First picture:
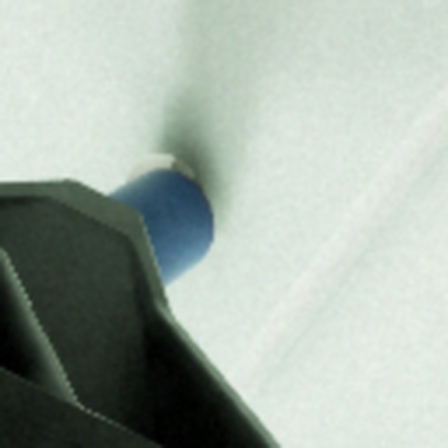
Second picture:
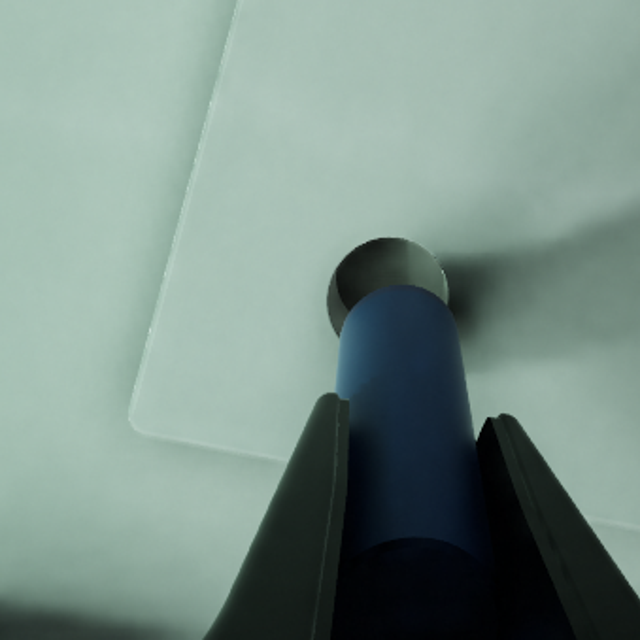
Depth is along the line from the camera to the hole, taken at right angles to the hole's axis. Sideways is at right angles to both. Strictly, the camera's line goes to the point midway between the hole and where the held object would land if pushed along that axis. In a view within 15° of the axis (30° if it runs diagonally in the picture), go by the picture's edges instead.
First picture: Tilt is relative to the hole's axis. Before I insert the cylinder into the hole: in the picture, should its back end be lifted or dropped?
Lifted
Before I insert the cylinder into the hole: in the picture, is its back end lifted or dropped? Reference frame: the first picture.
Dropped
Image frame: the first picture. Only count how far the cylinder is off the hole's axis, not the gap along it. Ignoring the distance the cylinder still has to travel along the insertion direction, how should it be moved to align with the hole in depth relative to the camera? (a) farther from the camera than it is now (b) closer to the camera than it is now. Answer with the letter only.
a
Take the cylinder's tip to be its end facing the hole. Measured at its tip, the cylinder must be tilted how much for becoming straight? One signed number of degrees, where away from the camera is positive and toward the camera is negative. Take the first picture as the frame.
-7.8°
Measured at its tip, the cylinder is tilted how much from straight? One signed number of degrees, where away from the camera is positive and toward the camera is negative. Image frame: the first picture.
+7.8°
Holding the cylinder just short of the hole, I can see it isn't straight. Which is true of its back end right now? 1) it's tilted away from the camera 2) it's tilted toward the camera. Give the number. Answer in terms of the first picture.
2
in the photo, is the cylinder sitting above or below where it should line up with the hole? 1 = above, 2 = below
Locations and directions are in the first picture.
2
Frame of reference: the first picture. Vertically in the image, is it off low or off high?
Low
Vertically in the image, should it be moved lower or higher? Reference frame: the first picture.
Higher
